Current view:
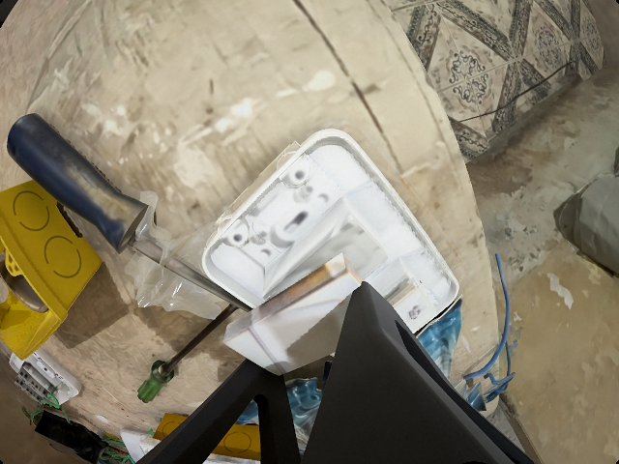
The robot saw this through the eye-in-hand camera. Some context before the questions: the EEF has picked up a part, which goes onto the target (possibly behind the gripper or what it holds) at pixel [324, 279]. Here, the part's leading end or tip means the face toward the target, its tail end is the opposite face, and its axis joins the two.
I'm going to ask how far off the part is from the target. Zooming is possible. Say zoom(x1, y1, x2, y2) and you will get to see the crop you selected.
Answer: zoom(230, 190, 480, 440)
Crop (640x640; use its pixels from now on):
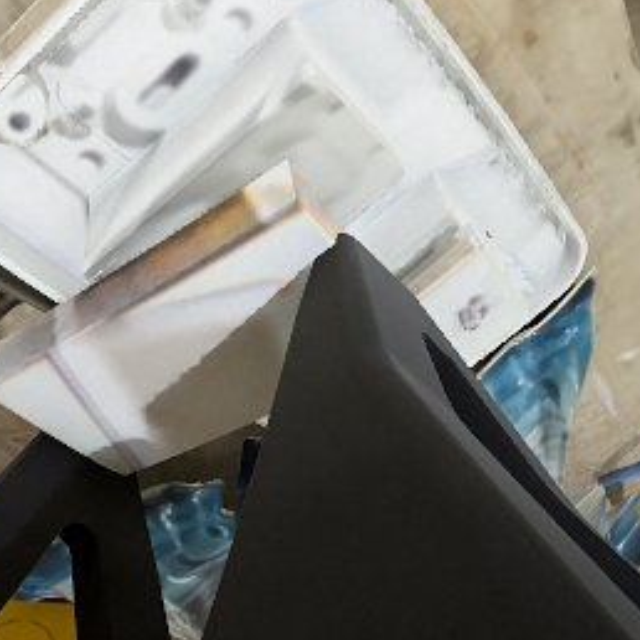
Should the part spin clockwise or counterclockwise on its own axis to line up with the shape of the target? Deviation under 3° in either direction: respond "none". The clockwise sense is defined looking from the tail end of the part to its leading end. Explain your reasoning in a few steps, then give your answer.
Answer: Across its leading end, its midline runs from (62, 401) to (354, 242)
Matched to the target, that would run from (74, 409) to (344, 230)
So it's rolled about 6° clockwise
Answer: counterclockwise
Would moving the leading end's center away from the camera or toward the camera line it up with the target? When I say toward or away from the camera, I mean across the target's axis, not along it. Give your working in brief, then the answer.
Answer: Leading end at (193, 334), target at (242, 228)
Gap along the axis ≈ 18.3 mm
Pushed straight on, it lands at (181, 246)
Its miss has a component of 5.0 px away from the camera
Scale that way ≈ 5.47 px/mm
Offset = 5.0 / 5.47 = 0.9 mm
Answer: toward
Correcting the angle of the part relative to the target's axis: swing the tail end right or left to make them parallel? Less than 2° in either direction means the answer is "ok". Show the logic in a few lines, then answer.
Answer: Leading end at (193, 334)
10 mm back along its center line: (193, 395)
If it were straight, that would be at (202, 395)
The difference has a component of 9.1 px left
At about 8.88 px/mm, that's 9.1 / 8.88 = 1.0 mm
Its tail end leans asin(1.0 / 10) = 6° that way, so its leading end points right
Answer: right
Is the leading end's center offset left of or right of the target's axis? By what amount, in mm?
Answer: left, 9.1 mm
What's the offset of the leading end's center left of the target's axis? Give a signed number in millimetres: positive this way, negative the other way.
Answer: 9.1
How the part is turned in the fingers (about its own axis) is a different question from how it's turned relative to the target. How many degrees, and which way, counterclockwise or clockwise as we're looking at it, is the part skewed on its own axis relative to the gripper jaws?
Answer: 6 degrees clockwise
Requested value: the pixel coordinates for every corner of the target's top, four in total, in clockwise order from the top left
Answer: (75, 277), (315, 70), (410, 173), (183, 350)
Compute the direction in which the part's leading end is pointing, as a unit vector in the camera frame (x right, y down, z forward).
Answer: [-0.01, -0.44, 0.90]
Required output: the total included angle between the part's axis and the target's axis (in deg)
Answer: 6°
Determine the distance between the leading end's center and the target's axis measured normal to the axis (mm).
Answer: 9.2 mm
